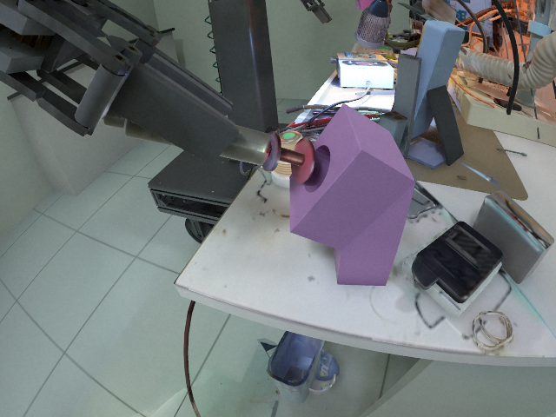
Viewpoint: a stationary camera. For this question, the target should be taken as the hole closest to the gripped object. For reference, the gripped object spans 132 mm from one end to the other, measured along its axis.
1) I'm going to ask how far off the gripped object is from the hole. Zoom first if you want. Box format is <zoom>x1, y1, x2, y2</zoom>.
<zoom>190, 90, 350, 250</zoom>
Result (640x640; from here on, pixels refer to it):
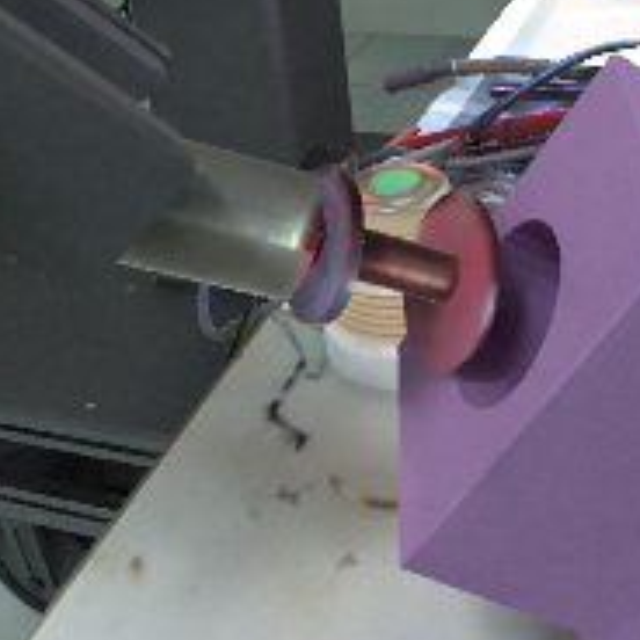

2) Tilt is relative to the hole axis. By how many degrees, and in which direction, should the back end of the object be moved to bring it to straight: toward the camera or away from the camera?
8°, away from the camera

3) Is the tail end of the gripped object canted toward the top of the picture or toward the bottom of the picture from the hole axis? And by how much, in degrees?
8° down

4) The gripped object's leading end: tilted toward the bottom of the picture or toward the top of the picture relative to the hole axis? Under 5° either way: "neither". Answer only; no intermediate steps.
Up

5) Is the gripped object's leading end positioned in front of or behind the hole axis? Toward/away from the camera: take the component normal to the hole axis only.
Behind

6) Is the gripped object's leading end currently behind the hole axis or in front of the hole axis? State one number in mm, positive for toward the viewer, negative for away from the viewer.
-15.5

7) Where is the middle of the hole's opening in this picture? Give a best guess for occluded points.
[505, 311]

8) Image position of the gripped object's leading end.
[459, 281]

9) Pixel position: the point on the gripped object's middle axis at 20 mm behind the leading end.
[346, 250]

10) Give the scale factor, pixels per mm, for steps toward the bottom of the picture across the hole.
6.8

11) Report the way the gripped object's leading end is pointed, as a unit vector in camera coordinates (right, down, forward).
[0.89, 0.16, 0.42]

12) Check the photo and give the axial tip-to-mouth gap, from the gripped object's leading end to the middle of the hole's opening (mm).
2.9

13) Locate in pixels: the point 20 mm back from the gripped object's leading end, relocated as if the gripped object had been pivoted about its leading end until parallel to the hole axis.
[348, 230]

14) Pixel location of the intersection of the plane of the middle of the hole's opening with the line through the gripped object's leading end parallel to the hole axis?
[474, 288]
